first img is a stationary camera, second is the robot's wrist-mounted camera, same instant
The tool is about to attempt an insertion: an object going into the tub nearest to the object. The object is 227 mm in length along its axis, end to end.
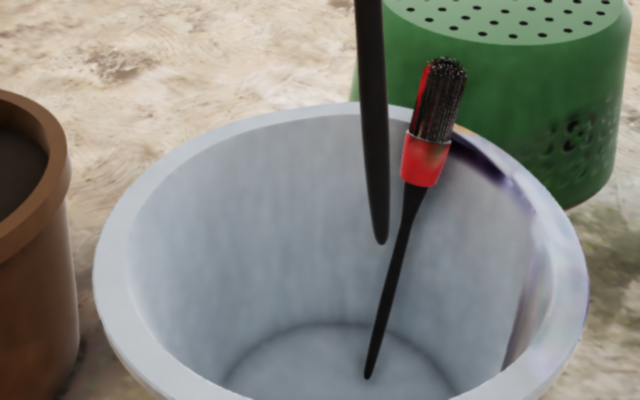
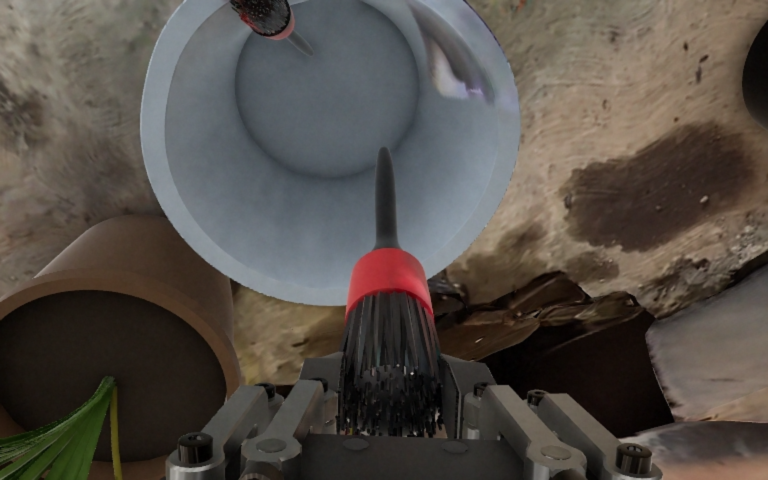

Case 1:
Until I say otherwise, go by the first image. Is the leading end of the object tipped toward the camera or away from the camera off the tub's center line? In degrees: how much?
toward, 3°
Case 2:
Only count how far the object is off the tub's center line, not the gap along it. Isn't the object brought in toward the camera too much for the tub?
Yes
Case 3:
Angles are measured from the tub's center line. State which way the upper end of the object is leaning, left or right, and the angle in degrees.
Left, 5 degrees
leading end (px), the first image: (381, 241)
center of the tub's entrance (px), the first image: (342, 238)
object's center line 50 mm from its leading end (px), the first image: (376, 144)
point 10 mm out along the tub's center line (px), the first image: (343, 222)
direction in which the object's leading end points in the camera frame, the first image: [0.09, 0.81, 0.58]
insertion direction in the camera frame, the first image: [0.00, 0.78, 0.62]
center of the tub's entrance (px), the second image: (336, 144)
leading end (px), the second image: (383, 149)
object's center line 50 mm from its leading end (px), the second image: (385, 184)
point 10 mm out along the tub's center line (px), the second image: (337, 149)
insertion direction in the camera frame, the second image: [-0.11, -0.45, 0.89]
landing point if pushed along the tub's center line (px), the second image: (380, 140)
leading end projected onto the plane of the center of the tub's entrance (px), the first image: (379, 271)
